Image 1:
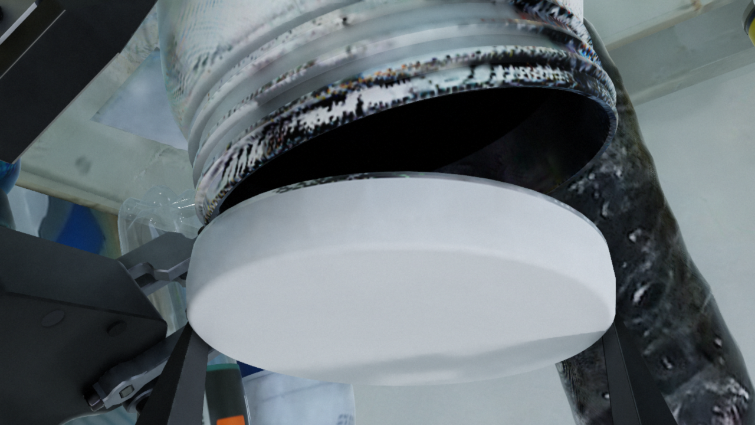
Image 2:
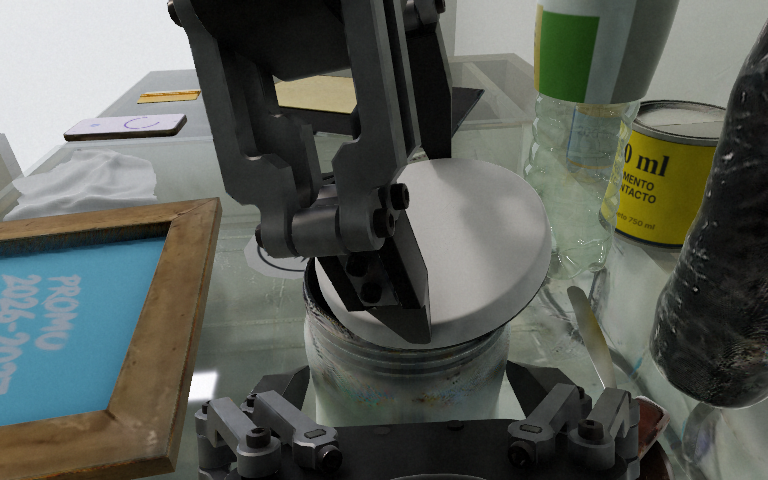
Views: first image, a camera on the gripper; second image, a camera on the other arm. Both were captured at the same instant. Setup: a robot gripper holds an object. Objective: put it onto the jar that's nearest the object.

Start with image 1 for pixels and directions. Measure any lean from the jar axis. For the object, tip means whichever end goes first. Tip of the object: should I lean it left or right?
Left.
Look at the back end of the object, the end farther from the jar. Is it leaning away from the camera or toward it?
Toward it
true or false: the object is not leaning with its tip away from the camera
false
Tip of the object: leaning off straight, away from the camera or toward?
Away
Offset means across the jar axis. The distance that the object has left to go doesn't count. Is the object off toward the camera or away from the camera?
away from the camera
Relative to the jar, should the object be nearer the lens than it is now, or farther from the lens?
Nearer
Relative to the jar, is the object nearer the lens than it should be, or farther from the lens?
Farther
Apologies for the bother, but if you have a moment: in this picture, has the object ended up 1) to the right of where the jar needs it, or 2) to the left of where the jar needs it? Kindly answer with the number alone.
2
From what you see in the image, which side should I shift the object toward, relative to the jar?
The right
